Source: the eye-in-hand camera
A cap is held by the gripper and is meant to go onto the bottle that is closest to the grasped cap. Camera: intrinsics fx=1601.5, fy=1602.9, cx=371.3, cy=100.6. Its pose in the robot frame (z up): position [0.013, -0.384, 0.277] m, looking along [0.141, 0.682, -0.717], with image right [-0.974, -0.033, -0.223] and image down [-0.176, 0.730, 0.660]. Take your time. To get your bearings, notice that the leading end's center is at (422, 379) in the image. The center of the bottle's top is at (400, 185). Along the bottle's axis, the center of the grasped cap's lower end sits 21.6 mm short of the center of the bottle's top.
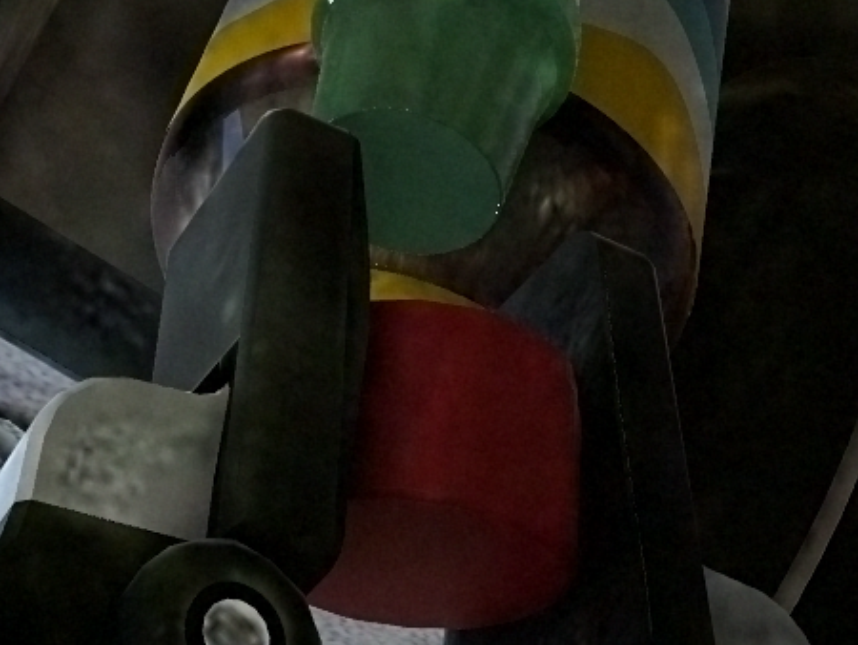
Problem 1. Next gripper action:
Swing the cap's back end 8° left and 8° to the near side, pivoting on its leading end. Move the cap 5.9 mm left and 3.3 mm to the far side. Then push it straight on.

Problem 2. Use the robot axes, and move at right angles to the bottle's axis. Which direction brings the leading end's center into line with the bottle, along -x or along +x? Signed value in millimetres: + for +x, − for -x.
6.2

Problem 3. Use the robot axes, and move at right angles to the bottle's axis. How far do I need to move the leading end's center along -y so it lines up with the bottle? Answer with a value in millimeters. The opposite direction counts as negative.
-2.5

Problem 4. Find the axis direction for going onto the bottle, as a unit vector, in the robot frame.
[0.00, 0.00, -1.00]

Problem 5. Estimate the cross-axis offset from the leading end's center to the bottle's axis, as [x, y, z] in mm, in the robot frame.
[6.2, 2.5, 0.0]
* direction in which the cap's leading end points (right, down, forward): [0.11, -0.78, 0.61]
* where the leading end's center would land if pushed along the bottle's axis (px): (474, 178)
